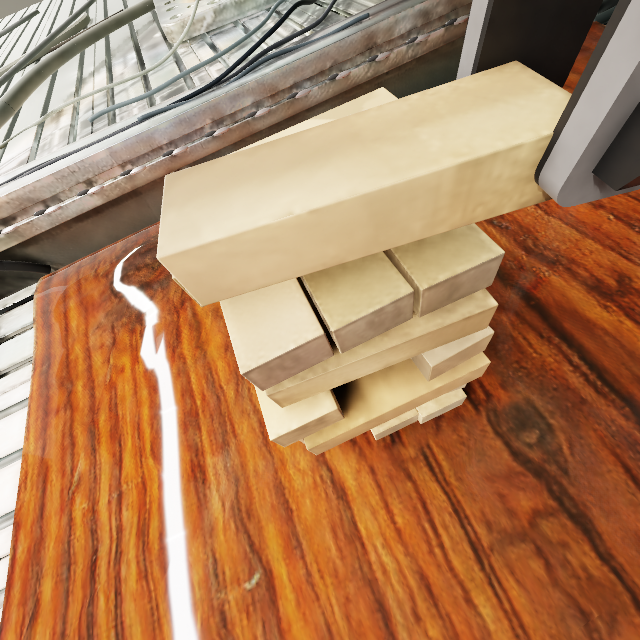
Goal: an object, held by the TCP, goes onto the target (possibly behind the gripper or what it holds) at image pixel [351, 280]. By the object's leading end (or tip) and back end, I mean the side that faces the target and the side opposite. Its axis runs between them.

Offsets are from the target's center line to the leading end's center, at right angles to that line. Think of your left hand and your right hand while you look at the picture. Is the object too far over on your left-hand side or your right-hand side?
It's too far over on the right-hand side.
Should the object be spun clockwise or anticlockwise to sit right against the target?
anticlockwise
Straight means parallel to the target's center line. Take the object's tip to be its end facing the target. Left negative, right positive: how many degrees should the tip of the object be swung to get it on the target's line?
2°
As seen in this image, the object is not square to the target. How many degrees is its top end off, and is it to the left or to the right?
2 degrees, to the right
